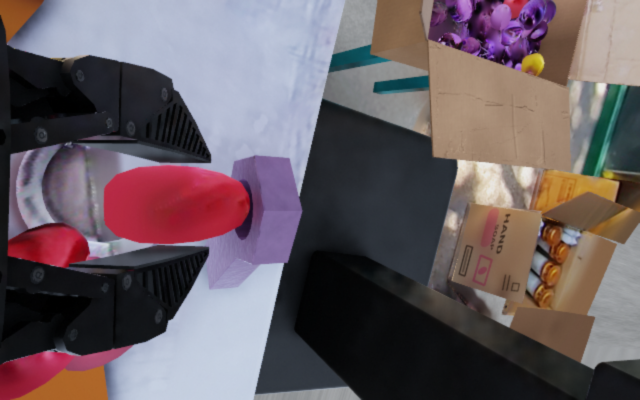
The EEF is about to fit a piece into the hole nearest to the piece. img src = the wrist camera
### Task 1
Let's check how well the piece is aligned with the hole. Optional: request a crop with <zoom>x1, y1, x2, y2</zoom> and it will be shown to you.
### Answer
<zoom>70, 50, 370, 350</zoom>
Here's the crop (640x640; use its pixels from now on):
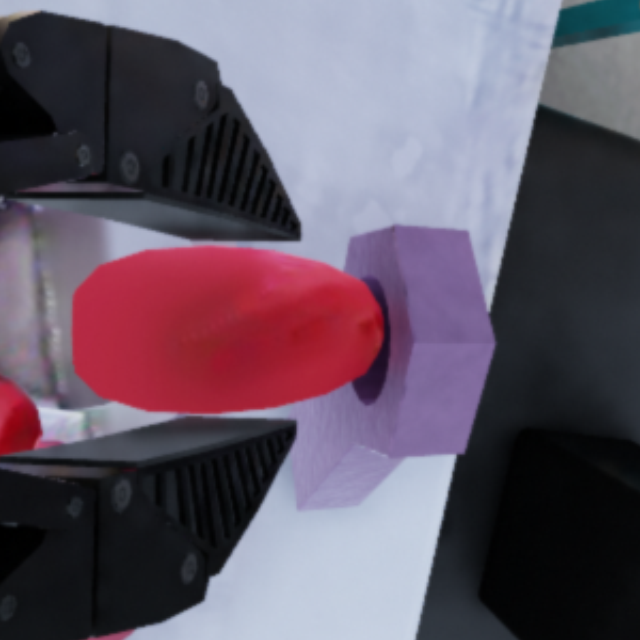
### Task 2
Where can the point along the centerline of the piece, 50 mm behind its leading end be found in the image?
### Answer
(161, 329)
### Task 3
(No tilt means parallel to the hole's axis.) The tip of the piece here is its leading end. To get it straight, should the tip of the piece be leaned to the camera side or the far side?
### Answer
Lean it 6° to the far side.
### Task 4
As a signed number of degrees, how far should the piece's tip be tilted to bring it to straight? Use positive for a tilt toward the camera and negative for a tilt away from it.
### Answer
-6°
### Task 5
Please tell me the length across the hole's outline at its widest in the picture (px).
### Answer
132 px
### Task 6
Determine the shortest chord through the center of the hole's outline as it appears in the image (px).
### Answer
43 px
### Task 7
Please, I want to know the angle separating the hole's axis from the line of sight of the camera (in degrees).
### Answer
71°
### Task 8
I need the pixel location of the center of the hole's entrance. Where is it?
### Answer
(367, 339)
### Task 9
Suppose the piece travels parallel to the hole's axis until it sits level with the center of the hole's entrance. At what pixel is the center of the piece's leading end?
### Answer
(386, 328)
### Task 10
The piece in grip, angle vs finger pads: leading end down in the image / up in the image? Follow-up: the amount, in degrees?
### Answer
Up, 2°
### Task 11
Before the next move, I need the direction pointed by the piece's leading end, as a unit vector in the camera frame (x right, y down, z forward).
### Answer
[0.91, 0.00, 0.41]
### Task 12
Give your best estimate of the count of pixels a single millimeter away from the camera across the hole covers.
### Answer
1.2
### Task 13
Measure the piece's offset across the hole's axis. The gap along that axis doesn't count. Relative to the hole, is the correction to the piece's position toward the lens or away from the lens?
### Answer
Away from the lens
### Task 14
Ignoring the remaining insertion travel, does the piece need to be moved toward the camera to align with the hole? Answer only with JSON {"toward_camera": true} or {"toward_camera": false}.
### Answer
{"toward_camera": false}
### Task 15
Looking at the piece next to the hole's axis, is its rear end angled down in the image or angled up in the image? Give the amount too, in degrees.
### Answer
Down, 1°
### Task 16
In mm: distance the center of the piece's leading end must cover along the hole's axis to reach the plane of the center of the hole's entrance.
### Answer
1.6 mm
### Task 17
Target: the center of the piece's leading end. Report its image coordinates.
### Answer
(380, 328)
